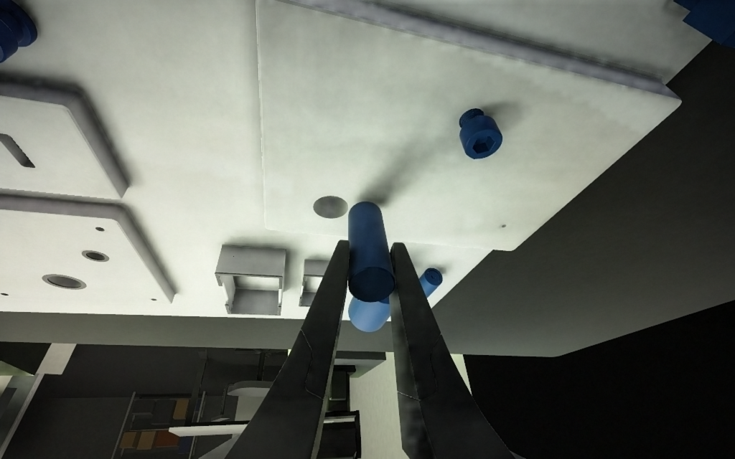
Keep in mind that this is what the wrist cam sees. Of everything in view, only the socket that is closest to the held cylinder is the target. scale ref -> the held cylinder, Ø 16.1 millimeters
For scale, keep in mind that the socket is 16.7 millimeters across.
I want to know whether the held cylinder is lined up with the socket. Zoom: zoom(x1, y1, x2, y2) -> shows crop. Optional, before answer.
zoom(270, 140, 470, 340)
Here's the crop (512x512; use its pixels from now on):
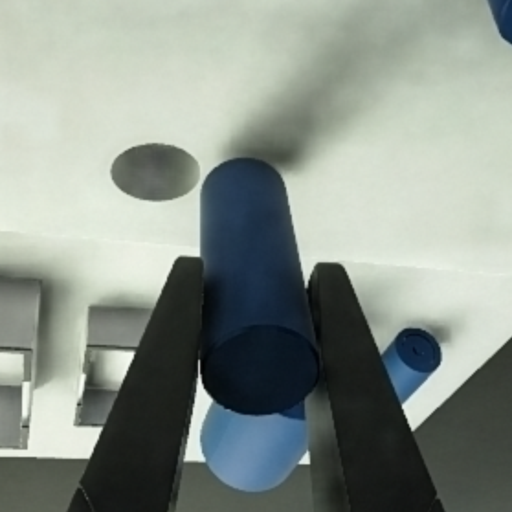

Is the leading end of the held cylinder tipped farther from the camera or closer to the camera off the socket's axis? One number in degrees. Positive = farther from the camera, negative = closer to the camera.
23

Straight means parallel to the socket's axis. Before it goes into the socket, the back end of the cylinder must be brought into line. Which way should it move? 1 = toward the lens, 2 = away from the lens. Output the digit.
2

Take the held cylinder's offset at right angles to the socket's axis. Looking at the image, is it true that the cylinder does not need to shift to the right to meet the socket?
Yes

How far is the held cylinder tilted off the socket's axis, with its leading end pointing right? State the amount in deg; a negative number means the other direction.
1
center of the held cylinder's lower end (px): (243, 195)
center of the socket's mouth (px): (156, 174)
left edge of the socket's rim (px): (111, 175)
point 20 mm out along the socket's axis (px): (155, 261)
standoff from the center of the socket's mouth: 0.006 m
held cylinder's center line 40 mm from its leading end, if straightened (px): (257, 395)
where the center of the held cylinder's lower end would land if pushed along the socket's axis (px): (241, 171)
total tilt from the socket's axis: 23°
